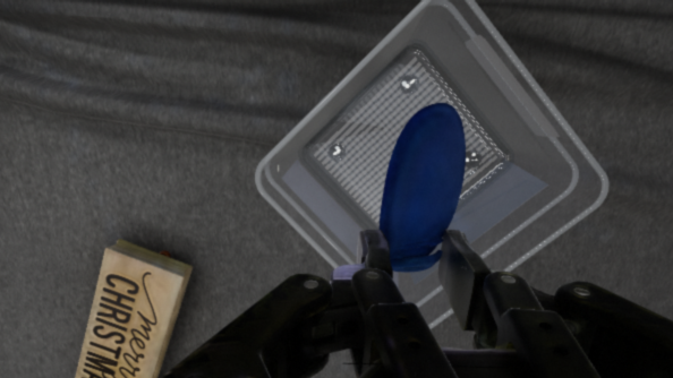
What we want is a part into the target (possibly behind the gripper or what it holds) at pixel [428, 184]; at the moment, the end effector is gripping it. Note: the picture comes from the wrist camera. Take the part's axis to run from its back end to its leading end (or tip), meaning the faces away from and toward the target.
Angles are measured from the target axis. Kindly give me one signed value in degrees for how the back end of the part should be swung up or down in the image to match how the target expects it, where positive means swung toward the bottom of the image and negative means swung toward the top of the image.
-6°

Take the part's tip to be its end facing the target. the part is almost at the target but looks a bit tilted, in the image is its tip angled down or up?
its tip is angled up.

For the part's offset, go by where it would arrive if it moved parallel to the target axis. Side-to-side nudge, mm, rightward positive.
3.2 mm

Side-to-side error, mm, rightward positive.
-3.2 mm

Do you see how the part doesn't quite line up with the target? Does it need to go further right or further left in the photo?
It needs to go further right.

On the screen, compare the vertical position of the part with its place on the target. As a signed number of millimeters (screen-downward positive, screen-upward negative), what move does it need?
-2.3 mm

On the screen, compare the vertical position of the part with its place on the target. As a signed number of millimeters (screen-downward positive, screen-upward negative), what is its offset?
+2.3 mm

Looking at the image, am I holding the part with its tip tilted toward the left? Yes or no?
Yes
